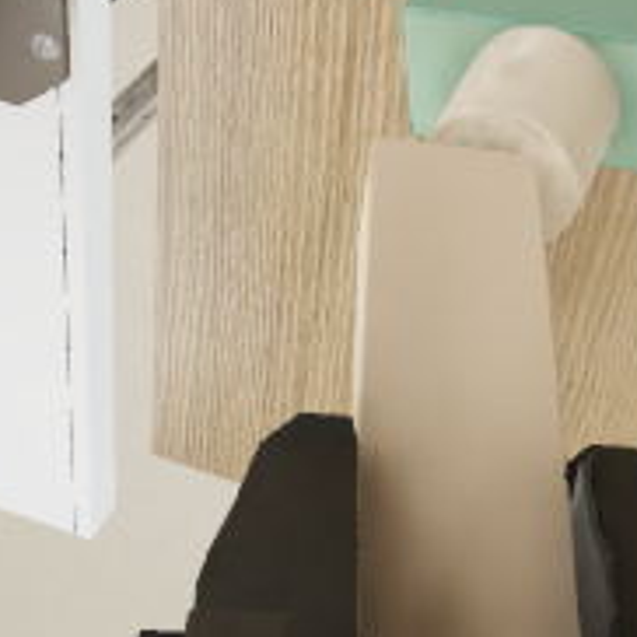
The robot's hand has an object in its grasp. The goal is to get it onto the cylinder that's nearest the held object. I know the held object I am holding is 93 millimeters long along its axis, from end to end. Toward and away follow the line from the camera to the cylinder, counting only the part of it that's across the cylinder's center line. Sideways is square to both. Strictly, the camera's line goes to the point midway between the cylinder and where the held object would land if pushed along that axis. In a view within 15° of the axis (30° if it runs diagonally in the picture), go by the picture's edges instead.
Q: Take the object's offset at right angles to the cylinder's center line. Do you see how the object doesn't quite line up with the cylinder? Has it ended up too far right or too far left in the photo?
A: It's ended up too far left.
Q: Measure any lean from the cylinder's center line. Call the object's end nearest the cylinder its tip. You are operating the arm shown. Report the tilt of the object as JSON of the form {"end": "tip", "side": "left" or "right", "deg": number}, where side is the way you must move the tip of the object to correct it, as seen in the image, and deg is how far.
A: {"end": "tip", "side": "right", "deg": 19}
